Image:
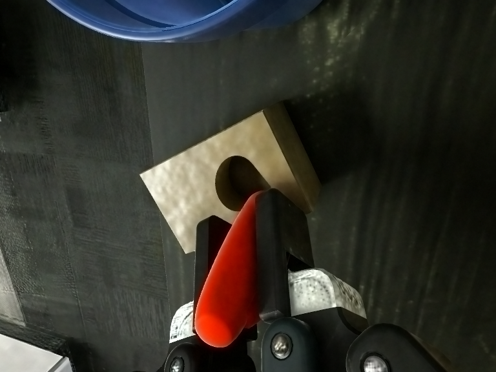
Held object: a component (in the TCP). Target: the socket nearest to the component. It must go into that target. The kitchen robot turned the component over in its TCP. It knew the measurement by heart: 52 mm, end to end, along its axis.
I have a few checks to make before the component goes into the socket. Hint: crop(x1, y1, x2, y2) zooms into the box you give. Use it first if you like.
crop(150, 72, 450, 372)
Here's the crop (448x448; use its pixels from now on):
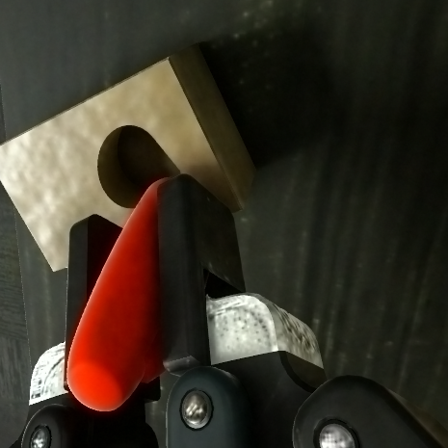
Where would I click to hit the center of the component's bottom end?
(179,214)
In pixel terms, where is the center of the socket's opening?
(135,170)
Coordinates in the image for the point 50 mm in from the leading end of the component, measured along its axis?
(103,387)
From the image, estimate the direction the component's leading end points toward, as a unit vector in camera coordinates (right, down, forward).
[0.30, -0.49, 0.82]
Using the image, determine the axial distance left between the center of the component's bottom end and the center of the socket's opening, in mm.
5 mm
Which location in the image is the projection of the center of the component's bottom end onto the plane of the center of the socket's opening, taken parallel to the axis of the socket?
(184,205)
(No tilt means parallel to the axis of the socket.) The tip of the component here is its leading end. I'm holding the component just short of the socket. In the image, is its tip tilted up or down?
Up
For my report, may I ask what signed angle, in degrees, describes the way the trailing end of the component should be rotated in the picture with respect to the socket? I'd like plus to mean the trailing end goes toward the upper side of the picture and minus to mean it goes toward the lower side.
+9°
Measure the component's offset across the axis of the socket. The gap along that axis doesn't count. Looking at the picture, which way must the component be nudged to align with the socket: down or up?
Up
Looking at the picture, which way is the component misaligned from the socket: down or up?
Down
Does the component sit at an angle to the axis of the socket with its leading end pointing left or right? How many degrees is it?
left, 1°
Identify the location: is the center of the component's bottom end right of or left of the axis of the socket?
right
